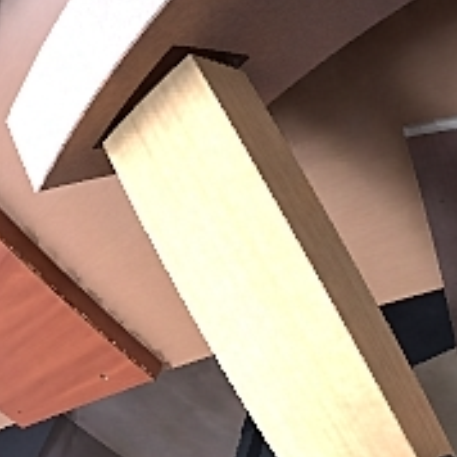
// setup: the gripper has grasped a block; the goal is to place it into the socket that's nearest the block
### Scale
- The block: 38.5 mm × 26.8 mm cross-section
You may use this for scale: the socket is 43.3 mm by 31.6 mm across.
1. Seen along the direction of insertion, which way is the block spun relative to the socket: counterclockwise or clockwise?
It's spun clockwise.

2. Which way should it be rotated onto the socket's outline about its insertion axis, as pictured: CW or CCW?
CCW

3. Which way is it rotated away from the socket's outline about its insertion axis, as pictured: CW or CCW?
CW
